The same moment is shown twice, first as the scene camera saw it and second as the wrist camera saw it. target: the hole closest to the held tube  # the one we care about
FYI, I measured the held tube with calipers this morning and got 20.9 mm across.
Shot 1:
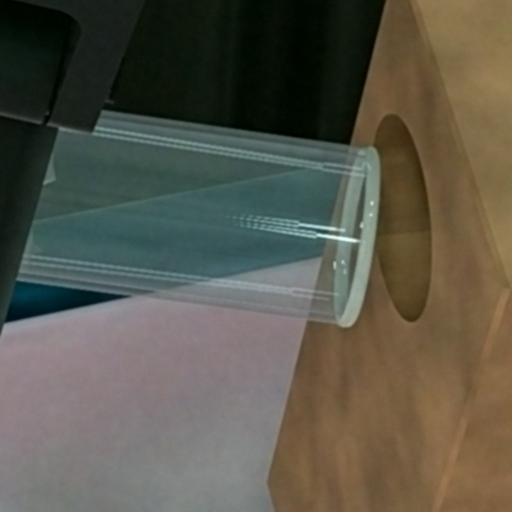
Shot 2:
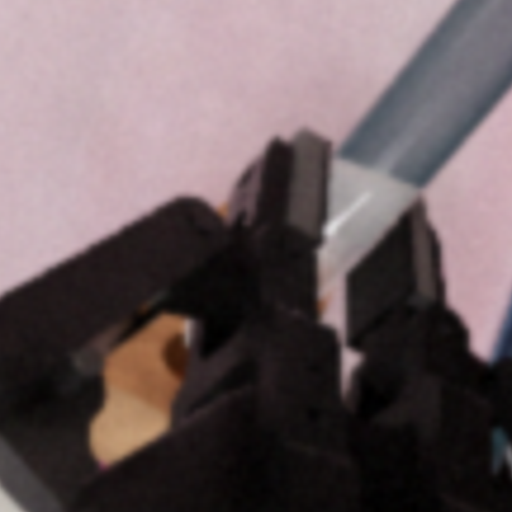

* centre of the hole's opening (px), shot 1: [400, 217]
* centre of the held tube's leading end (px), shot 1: [363, 237]
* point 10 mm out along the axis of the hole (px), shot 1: [315, 226]
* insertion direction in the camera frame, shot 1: [0.96, -0.09, 0.27]
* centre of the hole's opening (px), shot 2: [208, 362]
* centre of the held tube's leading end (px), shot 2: [219, 345]
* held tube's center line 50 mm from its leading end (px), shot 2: [338, 215]
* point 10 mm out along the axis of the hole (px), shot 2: [221, 333]
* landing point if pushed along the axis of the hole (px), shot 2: [215, 356]
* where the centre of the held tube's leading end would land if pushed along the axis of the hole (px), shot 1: [394, 233]

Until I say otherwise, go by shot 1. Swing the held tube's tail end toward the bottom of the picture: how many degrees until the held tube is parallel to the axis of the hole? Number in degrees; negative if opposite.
+14

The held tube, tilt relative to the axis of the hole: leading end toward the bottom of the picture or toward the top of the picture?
down

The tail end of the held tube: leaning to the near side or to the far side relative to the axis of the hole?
far side

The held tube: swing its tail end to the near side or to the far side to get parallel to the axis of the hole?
near side

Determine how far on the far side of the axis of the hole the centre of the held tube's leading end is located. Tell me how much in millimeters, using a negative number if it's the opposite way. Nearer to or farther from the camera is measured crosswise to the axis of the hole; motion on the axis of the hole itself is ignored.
+3.1

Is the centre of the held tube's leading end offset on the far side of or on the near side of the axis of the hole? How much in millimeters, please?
far side, 3.1 mm
